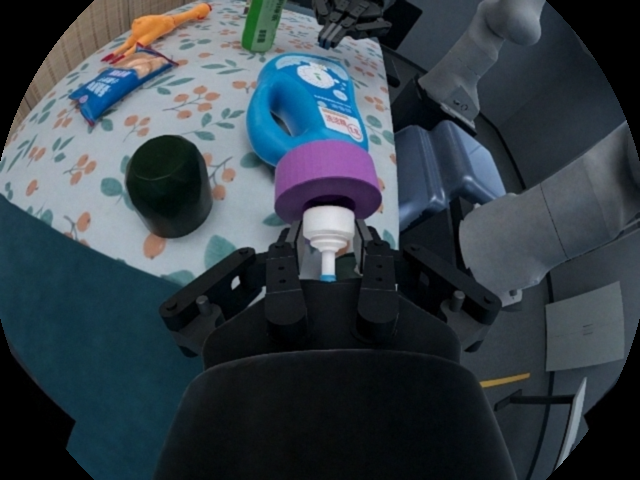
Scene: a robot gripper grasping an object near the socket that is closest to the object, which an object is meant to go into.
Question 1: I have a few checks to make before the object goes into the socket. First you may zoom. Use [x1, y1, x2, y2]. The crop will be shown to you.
[290, 180, 420, 310]
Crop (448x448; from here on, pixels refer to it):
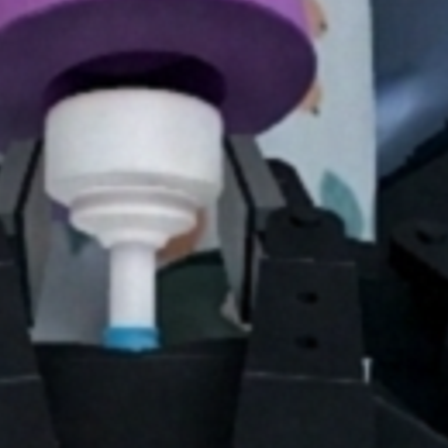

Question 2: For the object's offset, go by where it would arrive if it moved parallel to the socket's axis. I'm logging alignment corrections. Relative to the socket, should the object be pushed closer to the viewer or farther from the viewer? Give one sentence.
It should be pushed closer to the viewer.

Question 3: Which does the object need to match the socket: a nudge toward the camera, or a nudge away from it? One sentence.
It needs a nudge toward the camera.

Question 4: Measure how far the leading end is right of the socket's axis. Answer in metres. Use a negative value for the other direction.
-0.0004

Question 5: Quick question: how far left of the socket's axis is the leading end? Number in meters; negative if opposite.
0.0004

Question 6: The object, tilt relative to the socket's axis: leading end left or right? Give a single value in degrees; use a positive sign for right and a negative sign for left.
5.9

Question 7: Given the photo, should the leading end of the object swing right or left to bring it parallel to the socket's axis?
left

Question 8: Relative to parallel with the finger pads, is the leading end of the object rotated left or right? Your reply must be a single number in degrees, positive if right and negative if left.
1.7

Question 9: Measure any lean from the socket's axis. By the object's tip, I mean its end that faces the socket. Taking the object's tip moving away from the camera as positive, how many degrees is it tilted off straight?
-6.3°

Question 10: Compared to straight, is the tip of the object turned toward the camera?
Yes
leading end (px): [133, 120]
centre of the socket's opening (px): [133, 99]
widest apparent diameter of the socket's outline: 188 px
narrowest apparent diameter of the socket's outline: 88 px
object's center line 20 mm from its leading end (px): [133, 217]
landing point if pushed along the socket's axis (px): [132, 107]
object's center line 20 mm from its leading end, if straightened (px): [143, 213]
